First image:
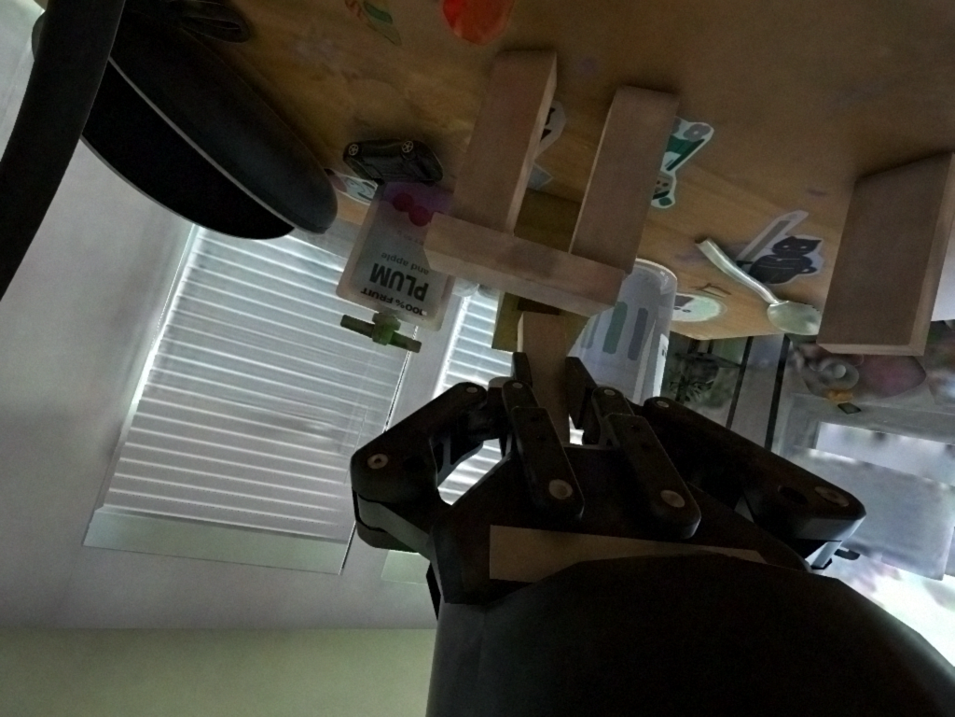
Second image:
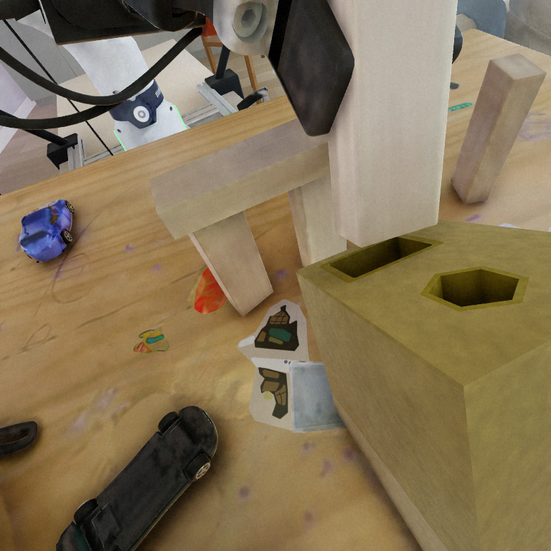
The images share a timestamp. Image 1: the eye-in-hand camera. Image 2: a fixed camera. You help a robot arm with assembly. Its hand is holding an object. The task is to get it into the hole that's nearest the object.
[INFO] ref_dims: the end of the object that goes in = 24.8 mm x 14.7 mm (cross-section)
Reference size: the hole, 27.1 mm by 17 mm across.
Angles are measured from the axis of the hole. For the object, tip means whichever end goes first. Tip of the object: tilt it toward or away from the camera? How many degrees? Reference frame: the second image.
Toward, 6°
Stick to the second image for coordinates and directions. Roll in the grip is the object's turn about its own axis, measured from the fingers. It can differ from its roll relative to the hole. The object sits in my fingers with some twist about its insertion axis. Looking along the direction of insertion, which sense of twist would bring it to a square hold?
Counterclockwise
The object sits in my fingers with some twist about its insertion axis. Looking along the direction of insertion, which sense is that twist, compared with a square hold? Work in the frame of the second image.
Clockwise
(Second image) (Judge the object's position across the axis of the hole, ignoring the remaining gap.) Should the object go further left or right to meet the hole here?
left
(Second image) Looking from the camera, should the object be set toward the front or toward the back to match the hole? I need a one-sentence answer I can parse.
It should be set toward the back.
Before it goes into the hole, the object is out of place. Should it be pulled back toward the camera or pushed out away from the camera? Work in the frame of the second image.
Pushed out
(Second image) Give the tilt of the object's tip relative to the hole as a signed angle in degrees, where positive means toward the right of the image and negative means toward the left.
-9°
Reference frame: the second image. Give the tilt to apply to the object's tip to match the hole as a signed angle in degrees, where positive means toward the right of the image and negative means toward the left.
+9°
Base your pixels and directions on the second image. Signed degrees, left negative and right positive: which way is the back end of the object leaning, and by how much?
+9°
